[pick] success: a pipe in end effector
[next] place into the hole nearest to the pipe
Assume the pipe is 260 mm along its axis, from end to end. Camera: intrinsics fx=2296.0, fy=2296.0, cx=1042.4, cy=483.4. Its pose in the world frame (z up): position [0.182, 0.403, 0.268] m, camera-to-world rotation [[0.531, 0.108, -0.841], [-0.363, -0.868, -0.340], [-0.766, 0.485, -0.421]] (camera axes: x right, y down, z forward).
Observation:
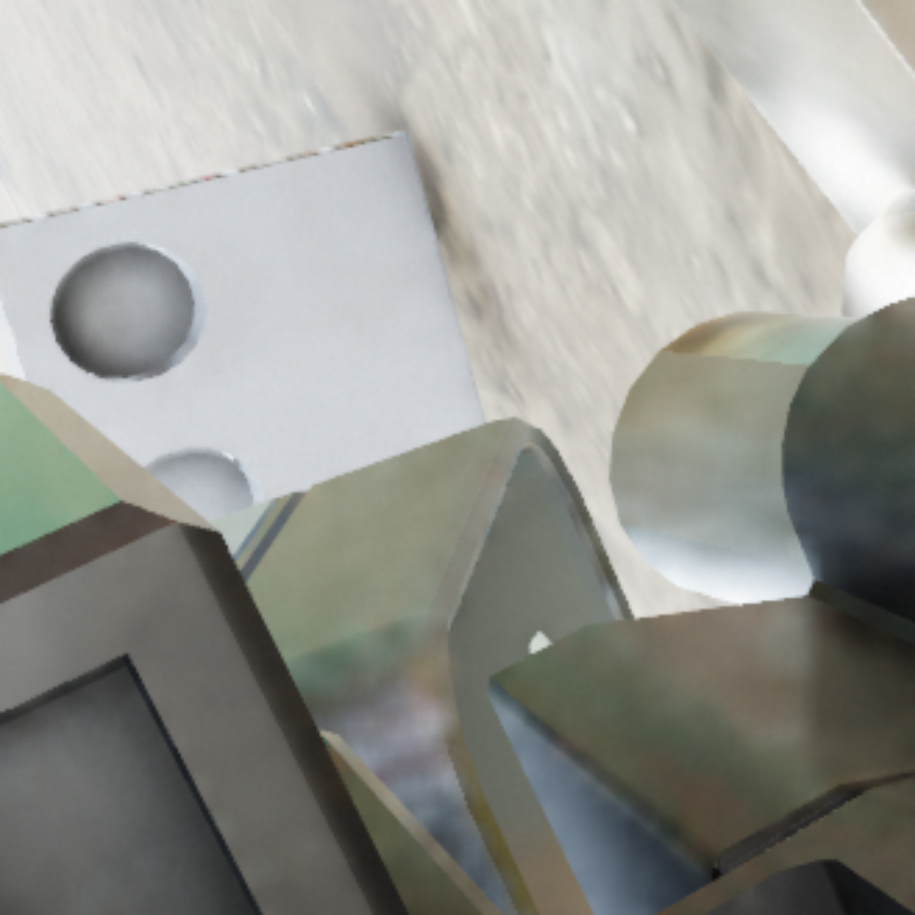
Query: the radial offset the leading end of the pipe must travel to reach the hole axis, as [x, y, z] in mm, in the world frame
[0.0, 0.3, 0.3]

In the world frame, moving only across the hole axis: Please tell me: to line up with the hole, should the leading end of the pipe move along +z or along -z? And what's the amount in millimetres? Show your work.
Move right ≈ -0.4 mm, along [0.00, -0.43, -0.90]
Move toward the bottom of the picture ≈ -0.1 mm, along [0.00, -0.90, 0.43]
z: -0.4 × -0.9 + -0.1 × 0.43 = 0.3 mm
Answer: +z, 0.3 mm

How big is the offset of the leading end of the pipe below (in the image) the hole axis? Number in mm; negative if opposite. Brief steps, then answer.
Leading end at (742, 453), hole at (129, 312)
Gap along the axis ≈ 273.8 mm
Pushed straight in, it lands at (132, 313)
Its miss has a component of 0.6 px toward the bottom of the picture
Scale that way ≈ 5.32 px/mm
Offset = 0.6 / 5.32 = 0.1 mm
Answer: 0.1

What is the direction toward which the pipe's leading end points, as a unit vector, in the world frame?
[-1.00, 0.03, 0.08]
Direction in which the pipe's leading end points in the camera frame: [-0.60, -0.09, 0.80]
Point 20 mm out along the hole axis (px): (151, 317)
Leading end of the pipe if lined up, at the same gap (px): (738, 452)
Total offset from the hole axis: 0.4 mm
